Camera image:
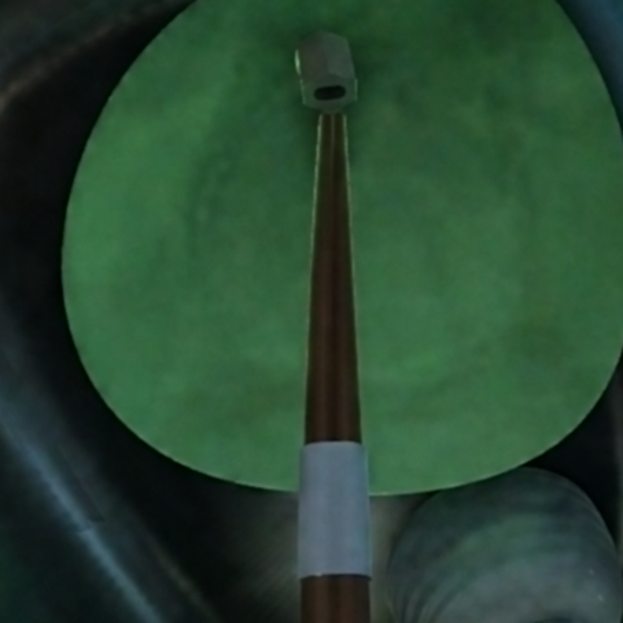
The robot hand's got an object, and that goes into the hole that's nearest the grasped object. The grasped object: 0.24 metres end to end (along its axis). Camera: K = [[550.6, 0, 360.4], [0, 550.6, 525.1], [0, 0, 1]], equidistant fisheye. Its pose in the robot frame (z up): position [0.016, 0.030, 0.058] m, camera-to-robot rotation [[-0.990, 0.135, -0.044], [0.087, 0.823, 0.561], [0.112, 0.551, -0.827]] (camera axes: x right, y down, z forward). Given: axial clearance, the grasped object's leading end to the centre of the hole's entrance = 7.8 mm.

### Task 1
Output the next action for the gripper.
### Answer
Tilt the object's back end 4 deg right and 19 deg to the far side, pivoting on its leading end. Shift the object 3.7 mm to the near side. Then push it straight in.

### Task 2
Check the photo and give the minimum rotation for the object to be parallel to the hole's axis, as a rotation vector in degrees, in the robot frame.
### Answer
[-18, -4, 5]

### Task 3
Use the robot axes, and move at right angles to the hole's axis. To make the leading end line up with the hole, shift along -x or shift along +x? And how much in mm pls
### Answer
0.1 mm -x

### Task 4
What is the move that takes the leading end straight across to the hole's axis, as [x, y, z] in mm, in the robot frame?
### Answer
[-0.1, -2.1, 3.1]

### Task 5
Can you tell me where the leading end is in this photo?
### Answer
[332, 117]

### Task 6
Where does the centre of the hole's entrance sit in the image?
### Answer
[329, 93]

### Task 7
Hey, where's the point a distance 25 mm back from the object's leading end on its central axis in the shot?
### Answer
[332, 157]

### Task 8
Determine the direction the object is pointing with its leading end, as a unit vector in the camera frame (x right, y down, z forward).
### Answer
[-0.03, -0.94, 0.33]

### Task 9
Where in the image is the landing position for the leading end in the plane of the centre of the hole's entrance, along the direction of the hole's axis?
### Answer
[329, 100]

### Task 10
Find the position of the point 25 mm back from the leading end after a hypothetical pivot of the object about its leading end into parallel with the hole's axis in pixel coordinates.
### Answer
[342, 176]

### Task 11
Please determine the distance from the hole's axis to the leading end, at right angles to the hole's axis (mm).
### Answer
3.8
